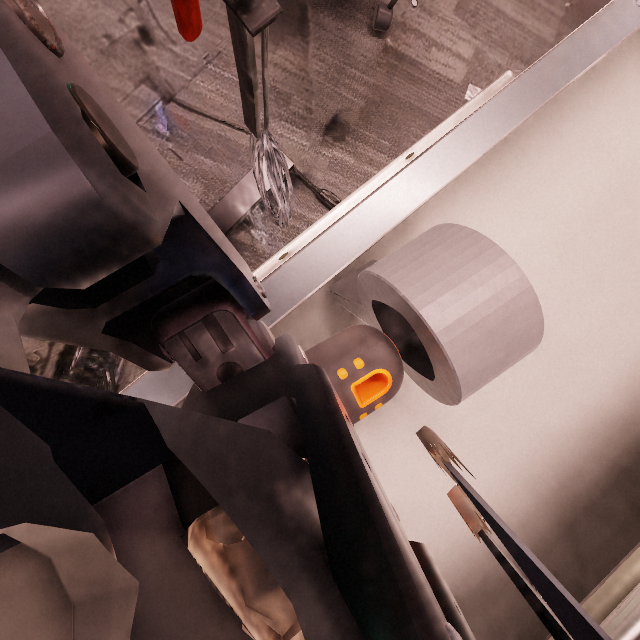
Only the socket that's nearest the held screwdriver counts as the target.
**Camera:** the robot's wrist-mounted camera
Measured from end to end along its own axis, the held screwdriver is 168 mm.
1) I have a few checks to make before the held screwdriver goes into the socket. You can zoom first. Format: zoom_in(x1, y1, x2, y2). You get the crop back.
zoom_in(320, 260, 460, 400)
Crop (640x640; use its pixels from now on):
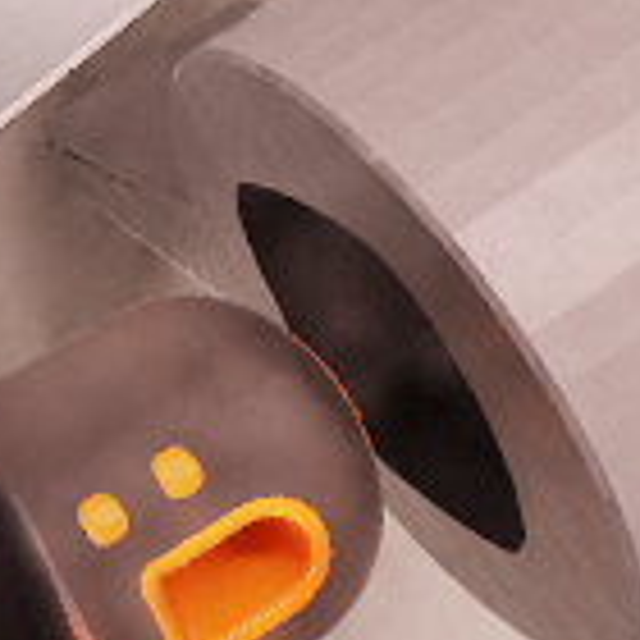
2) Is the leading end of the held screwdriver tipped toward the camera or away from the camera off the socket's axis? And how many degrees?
away, 7°
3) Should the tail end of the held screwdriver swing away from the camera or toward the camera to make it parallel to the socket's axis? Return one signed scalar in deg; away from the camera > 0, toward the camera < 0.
+7
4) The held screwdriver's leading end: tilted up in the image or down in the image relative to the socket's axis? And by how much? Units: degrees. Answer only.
down, 1°
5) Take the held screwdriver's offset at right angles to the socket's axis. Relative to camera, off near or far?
Far
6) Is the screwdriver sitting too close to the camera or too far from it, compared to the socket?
Too far
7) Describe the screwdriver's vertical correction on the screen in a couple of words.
Move it up
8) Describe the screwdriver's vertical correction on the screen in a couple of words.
Move it up
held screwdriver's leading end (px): (329, 397)
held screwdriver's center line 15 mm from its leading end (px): (186, 488)
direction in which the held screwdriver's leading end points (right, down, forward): [0.85, -0.49, 0.21]
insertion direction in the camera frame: [0.84, -0.54, 0.10]
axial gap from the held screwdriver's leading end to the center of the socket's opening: 3.8 mm
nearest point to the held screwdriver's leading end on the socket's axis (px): (332, 385)
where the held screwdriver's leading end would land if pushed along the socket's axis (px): (366, 373)
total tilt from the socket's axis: 7°
